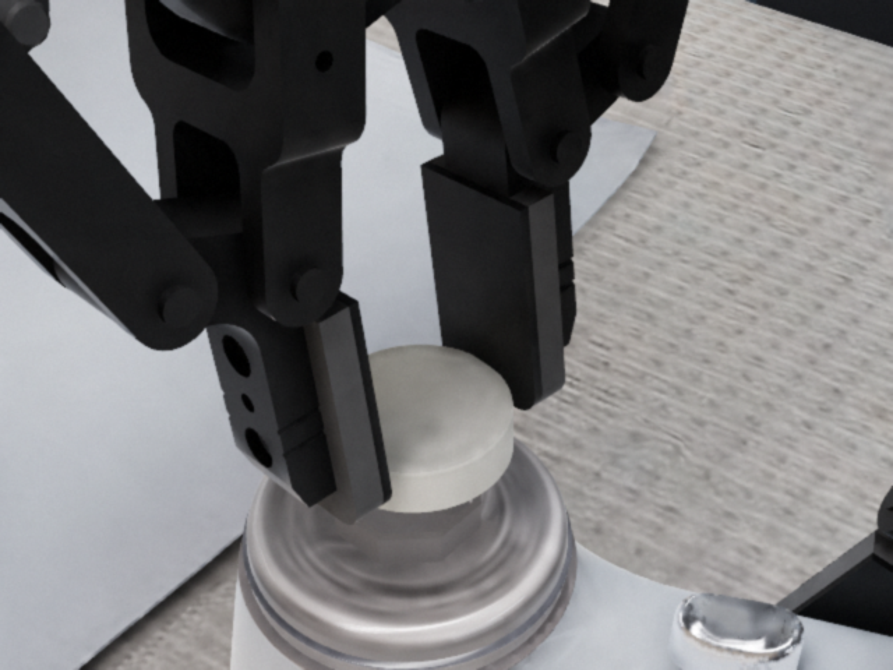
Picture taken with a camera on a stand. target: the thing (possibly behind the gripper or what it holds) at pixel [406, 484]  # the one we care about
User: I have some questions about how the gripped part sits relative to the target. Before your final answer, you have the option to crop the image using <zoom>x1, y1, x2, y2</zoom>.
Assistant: <zoom>250, 290, 590, 630</zoom>
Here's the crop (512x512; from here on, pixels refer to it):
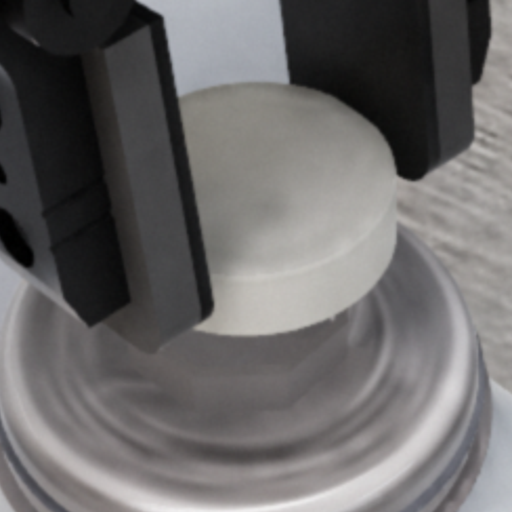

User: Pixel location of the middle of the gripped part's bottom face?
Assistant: (252, 231)

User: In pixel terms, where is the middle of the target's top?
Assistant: (236, 292)

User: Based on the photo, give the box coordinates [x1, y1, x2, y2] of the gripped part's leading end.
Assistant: [108, 137, 395, 334]

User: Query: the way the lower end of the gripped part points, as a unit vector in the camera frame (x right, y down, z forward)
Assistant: [0.04, 0.78, 0.63]

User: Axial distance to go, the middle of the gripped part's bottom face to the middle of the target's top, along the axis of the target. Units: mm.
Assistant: 7.2 mm

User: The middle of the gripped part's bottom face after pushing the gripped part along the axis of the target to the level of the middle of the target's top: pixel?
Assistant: (253, 278)

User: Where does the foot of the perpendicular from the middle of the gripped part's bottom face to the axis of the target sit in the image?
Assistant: (235, 245)

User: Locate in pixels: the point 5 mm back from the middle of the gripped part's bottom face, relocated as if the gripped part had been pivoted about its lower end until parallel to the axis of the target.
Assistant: (252, 197)

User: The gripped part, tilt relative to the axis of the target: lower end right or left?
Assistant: Right

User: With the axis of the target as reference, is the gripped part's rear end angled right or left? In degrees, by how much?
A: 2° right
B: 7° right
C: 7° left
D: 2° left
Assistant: D

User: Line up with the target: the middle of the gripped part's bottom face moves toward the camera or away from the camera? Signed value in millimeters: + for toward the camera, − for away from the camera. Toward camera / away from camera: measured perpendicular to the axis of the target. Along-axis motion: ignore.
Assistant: +2.0

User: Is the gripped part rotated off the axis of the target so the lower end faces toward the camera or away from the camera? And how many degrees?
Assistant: Toward, 2°

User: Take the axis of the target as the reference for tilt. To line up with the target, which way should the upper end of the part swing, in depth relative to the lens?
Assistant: Toward the lens
